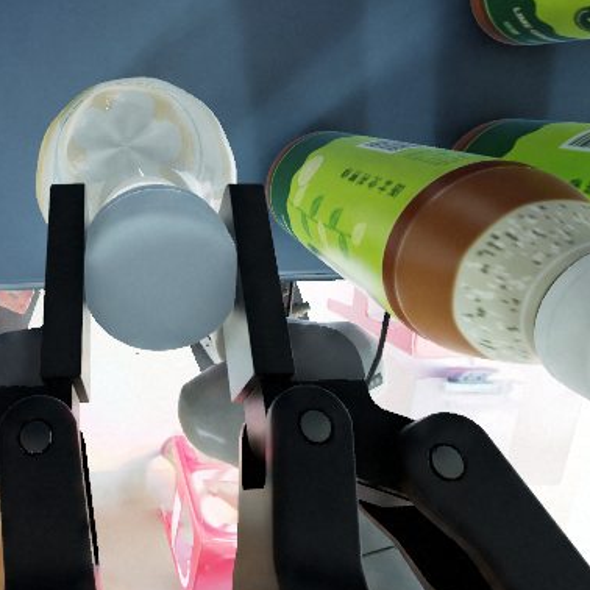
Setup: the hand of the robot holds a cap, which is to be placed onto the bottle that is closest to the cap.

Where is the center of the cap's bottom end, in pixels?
[155, 253]
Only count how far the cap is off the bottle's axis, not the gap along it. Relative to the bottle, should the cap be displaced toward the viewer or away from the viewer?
Toward the viewer
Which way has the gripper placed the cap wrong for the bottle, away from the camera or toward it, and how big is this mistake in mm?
Away from the camera, 2.9 mm.
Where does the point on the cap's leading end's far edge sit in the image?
[170, 315]
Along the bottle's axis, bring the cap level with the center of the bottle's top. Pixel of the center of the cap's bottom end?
[153, 247]
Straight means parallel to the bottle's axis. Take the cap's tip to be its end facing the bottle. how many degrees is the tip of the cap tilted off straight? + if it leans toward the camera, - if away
+5°
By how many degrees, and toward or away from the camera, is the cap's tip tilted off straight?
5 degrees, toward the camera.
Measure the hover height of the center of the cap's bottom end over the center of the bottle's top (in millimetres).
4.6 mm
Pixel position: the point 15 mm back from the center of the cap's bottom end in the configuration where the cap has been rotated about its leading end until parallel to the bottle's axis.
[161, 279]
